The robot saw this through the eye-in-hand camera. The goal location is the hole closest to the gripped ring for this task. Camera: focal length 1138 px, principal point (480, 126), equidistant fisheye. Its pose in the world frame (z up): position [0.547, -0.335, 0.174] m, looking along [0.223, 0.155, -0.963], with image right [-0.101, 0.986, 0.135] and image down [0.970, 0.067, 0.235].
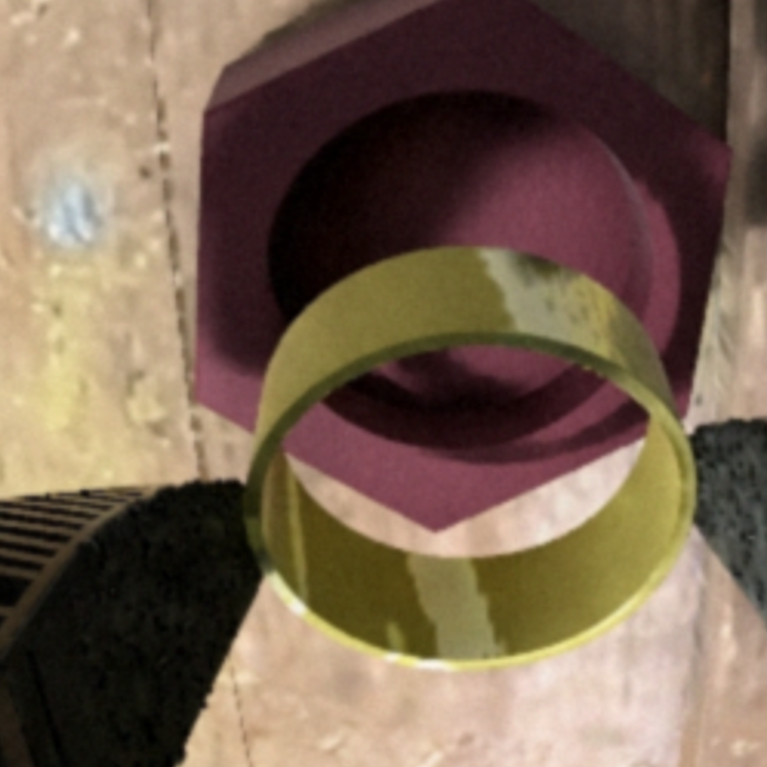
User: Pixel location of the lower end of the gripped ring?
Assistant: (465, 418)

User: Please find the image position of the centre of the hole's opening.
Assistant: (462, 280)

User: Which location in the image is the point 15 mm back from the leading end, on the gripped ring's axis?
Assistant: (471, 493)

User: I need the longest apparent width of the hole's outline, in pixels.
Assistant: 391

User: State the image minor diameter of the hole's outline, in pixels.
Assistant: 355

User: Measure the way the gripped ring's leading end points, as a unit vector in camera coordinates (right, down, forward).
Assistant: [-0.06, -0.37, 0.93]

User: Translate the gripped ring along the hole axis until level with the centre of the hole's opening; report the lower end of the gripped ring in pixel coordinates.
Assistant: (445, 343)

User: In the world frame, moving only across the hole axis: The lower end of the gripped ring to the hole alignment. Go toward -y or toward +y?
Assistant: +y

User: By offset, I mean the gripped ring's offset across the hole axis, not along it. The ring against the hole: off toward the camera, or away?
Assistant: away

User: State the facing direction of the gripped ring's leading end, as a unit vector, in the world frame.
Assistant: [-0.14, 0.06, -0.99]

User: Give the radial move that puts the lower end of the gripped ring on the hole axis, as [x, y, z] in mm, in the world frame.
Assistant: [-10.0, 1.6, 0.0]

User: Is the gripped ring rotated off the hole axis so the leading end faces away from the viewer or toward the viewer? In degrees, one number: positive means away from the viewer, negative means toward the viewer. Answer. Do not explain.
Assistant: -6

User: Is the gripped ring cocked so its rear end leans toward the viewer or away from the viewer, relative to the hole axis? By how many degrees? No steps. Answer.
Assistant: 6° away

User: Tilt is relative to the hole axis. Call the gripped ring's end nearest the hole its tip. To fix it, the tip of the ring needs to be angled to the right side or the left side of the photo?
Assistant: It needs to be angled to the left side.

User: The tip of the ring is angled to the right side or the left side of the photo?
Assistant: It is angled to the right side.

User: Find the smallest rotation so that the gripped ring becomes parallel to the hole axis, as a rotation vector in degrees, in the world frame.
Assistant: [-3, -8, 0]
